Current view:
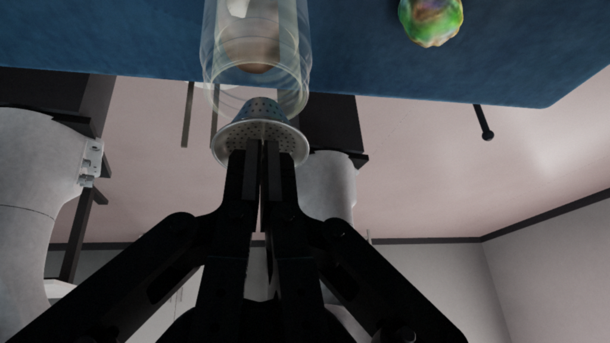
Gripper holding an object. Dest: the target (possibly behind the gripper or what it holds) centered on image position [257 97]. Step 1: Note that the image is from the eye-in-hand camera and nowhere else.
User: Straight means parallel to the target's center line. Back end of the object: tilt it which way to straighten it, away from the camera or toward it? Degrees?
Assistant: Away from the camera, 7.0°

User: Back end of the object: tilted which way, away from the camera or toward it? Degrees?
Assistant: Toward the camera, 7.0°

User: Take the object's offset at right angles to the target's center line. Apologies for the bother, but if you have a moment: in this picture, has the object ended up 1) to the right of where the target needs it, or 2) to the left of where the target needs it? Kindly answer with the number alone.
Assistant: 1
